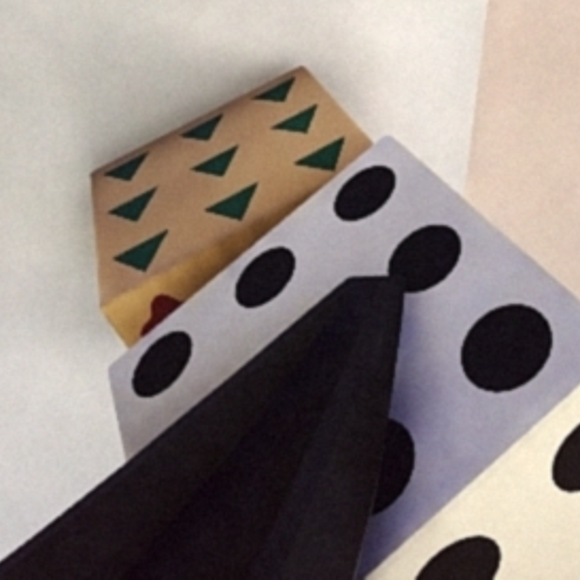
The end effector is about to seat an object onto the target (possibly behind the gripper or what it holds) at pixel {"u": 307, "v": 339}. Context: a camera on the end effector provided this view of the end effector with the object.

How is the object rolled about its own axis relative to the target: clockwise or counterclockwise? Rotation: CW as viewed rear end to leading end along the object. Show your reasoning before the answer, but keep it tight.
Across its leading end, its midline runs from [214, 451] to [464, 236]
Matched to the target, that would run from [196, 433] to [475, 258]
So it's rolled about 12° counterclockwise
=> counterclockwise

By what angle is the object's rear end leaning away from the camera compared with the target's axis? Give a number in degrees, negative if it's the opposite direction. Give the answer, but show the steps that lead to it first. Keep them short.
Leading end at [341, 342]
30 mm back along its center line: [419, 465]
If it were straight, that would be at [405, 467]
The difference has a component of 5.3 px away from the camera
At about 4.79 px/mm, that's 5.3 / 4.79 = 1.1 mm
Its rear end leans asin(1.1 / 30) = 2° that way, so its leading end points toward the camera
=> 2

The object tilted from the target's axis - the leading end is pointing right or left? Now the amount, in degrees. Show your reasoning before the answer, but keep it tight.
Leading end at [341, 342]
30 mm back along its center line: [419, 465]
If it were straight, that would be at [405, 467]
The difference has a component of 13.7 px right
At about 7.0 px/mm, that's 13.7 / 7.0 = 2.0 mm
Its rear end leans asin(2.0 / 30) = 4° that way, so its leading end points left
=> left, 4°

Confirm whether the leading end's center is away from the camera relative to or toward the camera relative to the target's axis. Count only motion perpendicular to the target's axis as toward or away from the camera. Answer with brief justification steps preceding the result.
Leading end at [341, 342], target at [307, 339]
Gap along the axis ≈ 13.6 mm
Pushed straight on, it lands at [319, 299]
Its miss has a component of 30.2 px toward the camera
Scale that way ≈ 4.1 px/mm
Offset = 30.2 / 4.1 = 7.4 mm
=> toward

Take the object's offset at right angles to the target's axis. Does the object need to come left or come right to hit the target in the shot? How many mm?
Left, 5.4 mm

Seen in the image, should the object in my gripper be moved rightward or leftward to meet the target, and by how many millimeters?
Leftward, 5.4 mm

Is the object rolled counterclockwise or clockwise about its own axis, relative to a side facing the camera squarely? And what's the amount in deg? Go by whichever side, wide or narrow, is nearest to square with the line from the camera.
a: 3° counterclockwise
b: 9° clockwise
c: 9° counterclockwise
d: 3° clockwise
c
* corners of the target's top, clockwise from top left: [96, 308], [386, 153], [475, 364], [237, 504]
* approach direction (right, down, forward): [-0.33, -0.36, 0.87]
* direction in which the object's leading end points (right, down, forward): [-0.40, -0.36, 0.84]
